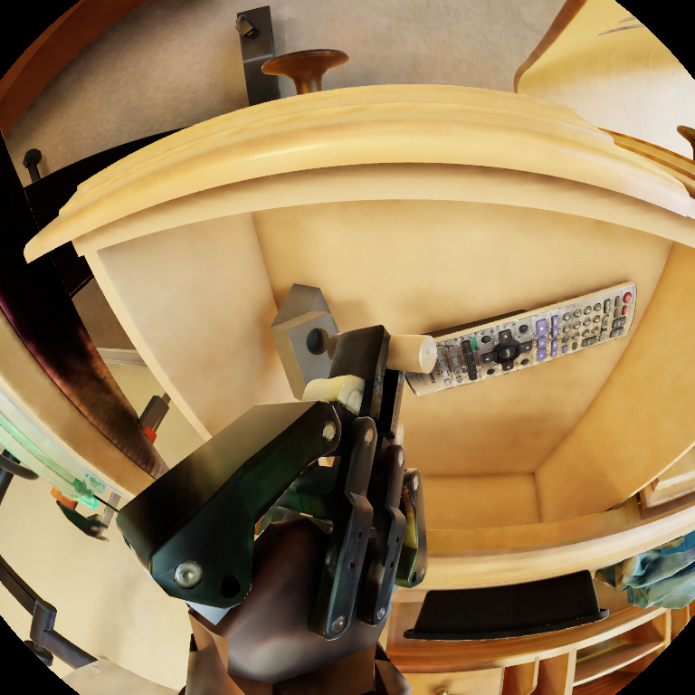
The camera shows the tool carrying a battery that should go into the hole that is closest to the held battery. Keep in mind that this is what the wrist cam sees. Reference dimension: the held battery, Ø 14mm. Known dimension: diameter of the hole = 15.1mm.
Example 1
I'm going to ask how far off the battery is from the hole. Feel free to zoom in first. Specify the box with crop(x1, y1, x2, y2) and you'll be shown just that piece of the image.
crop(260, 260, 450, 450)
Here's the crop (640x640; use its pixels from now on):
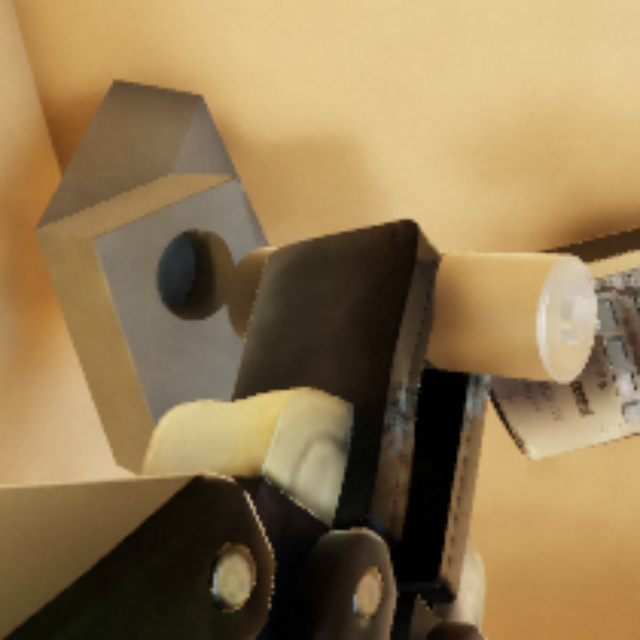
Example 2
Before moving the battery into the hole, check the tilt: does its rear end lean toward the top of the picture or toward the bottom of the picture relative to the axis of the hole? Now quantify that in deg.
up, 4.8°
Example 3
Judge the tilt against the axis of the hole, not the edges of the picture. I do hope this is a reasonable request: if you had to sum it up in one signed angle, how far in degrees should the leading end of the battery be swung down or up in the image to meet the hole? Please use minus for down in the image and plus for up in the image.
+4.8°
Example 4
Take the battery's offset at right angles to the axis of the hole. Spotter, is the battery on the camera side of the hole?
Yes
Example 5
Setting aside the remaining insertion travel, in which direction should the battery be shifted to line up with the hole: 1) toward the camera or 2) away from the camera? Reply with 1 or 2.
2
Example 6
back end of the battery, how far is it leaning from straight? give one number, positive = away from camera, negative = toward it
+7.9°
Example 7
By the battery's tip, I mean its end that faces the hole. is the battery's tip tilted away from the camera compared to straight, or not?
no
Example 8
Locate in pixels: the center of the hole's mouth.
(196, 274)
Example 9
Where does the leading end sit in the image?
(262, 298)
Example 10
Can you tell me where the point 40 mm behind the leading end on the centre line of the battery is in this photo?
(509, 315)
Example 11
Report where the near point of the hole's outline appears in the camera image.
(157, 267)
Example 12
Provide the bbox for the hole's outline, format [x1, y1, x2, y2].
[156, 228, 234, 321]
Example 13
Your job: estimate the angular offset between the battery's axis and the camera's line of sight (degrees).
44.9°
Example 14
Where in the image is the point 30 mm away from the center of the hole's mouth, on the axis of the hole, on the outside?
(311, 295)
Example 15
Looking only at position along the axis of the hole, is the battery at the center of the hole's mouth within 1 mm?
no
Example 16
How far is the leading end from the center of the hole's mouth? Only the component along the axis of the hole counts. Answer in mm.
27 mm
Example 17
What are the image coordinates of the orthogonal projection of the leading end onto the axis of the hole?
(298, 292)
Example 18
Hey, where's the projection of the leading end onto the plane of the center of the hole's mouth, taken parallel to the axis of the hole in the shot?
(163, 279)
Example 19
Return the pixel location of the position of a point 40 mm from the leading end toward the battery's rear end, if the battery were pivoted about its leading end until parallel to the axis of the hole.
(477, 339)
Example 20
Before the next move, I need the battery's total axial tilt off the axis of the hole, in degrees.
9.3°
